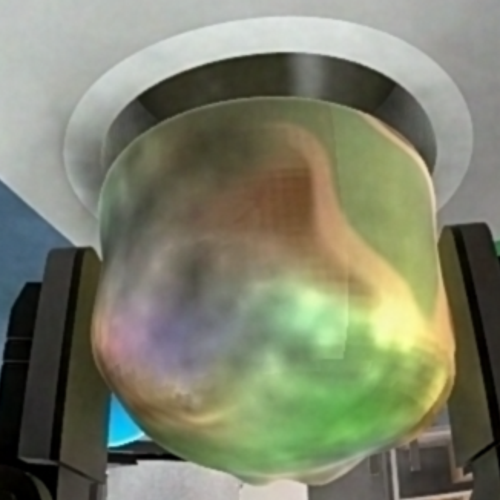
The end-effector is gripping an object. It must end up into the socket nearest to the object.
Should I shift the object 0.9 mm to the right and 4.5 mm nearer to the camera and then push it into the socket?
Yes. It's already straight, so go ahead.
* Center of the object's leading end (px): (265, 202)
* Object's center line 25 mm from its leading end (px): (270, 323)
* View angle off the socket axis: 53 degrees
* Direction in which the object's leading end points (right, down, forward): [-0.02, -0.79, 0.61]
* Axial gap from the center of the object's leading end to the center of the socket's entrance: 2.6 mm
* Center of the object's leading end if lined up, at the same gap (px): (269, 188)
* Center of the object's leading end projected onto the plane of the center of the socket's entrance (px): (265, 191)
